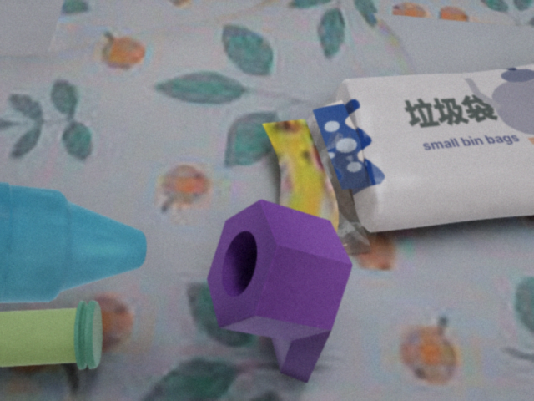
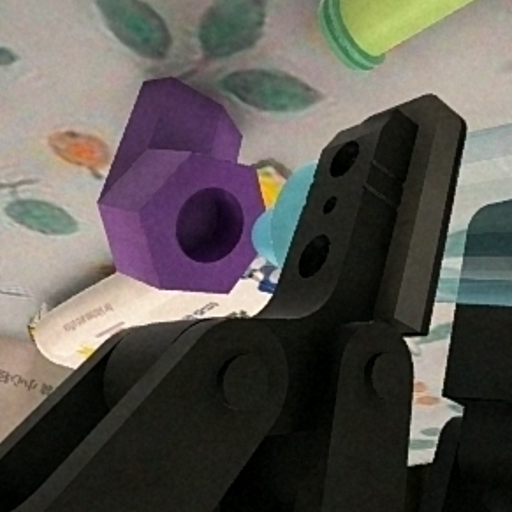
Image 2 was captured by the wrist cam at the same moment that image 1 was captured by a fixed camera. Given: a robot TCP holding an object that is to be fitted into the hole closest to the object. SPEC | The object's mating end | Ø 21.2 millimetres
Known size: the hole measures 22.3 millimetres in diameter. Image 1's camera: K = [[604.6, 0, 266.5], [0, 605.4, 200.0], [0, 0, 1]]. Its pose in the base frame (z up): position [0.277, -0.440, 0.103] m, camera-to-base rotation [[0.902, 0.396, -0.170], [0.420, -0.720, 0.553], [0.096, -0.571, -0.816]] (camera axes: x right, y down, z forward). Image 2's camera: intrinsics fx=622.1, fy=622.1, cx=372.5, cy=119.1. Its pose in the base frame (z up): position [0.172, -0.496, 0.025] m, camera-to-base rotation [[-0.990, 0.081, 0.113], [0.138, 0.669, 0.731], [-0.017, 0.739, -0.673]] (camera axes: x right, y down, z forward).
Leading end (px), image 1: (141, 249)
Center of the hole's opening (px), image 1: (238, 263)
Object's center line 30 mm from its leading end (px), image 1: (36, 244)
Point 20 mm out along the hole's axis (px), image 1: (185, 250)
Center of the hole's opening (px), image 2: (211, 224)
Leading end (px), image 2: (270, 235)
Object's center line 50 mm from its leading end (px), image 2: (407, 222)
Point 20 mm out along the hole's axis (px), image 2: (248, 233)
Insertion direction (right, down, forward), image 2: [-0.69, 0.01, 0.72]
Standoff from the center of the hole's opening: 34.7 mm
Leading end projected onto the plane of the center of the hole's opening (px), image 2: (202, 220)
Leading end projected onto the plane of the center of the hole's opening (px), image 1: (239, 272)
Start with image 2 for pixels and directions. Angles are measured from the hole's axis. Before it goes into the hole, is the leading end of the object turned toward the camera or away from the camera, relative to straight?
away
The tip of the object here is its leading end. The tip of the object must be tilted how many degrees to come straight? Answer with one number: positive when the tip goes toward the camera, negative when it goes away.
+5°
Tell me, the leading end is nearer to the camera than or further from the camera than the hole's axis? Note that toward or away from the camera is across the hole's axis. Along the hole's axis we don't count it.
Nearer
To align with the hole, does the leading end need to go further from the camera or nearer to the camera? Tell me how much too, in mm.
Further, 3.3 mm
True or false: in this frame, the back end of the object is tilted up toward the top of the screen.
True
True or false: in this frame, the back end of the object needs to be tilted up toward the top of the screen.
False
